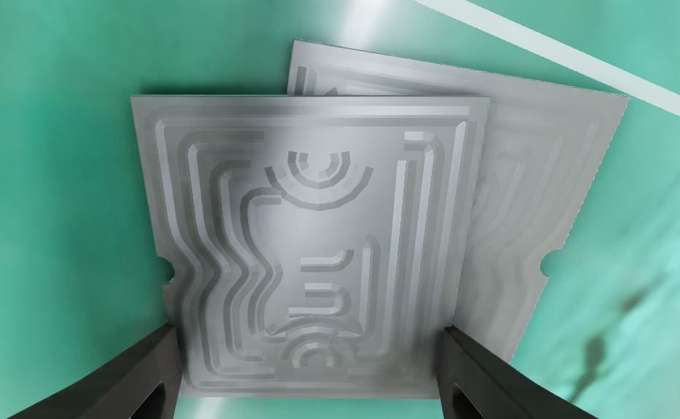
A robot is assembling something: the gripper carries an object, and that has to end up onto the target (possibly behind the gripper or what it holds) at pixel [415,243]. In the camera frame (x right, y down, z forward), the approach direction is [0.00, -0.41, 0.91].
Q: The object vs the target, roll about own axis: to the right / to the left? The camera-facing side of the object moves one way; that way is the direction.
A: Left

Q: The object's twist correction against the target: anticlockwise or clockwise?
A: The twist correction is clockwise.

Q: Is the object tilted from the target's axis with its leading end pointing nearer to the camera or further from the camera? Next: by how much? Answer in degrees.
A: 0 degrees

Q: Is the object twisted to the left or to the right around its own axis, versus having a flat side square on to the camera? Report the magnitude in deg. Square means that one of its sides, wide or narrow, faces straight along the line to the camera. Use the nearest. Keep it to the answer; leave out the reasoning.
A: 1 degree left
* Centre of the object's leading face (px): [309, 267]
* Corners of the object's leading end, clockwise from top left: [132, 94], [487, 94], [438, 394], [182, 391]
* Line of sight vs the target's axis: 31 degrees
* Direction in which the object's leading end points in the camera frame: [0.01, -0.42, 0.91]
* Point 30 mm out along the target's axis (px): [452, 327]
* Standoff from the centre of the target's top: 3 mm
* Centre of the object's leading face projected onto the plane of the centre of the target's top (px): [309, 261]
